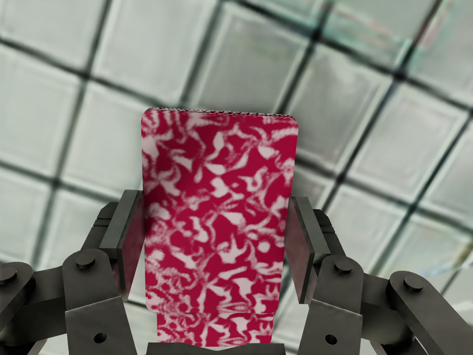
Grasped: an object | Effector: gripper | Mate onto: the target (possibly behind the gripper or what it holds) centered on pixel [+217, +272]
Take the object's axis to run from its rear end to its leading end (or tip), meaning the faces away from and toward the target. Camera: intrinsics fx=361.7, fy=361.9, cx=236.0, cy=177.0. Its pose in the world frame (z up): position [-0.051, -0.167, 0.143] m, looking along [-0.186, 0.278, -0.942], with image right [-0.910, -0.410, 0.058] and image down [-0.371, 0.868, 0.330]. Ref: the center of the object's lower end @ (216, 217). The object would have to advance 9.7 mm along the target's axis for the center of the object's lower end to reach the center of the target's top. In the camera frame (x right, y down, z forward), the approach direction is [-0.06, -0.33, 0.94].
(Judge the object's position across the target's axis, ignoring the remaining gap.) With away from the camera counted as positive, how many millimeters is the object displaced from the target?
-33 mm

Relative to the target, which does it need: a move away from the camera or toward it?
away

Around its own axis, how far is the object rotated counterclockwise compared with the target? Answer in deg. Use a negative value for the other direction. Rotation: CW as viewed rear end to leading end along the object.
-1

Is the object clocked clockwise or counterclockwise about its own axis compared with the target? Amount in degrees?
clockwise, 1°

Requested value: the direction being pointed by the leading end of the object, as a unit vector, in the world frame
[0.00, -0.01, -1.00]

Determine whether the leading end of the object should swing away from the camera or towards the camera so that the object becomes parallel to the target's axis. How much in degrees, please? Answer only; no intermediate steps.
0°

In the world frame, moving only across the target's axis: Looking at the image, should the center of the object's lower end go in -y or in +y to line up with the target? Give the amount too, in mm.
+y, 30 mm

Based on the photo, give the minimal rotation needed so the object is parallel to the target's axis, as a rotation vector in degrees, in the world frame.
[0, 0, 0]

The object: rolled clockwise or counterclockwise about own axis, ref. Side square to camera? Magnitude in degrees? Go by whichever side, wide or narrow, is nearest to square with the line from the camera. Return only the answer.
clockwise, 3°

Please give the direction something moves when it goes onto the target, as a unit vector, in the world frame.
[0.00, 0.00, -1.00]

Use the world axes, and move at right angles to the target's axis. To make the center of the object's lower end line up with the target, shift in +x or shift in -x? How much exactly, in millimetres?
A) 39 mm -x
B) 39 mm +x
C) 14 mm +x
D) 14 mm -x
D
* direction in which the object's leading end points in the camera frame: [-0.06, -0.34, 0.94]
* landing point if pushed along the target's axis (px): (216, 207)
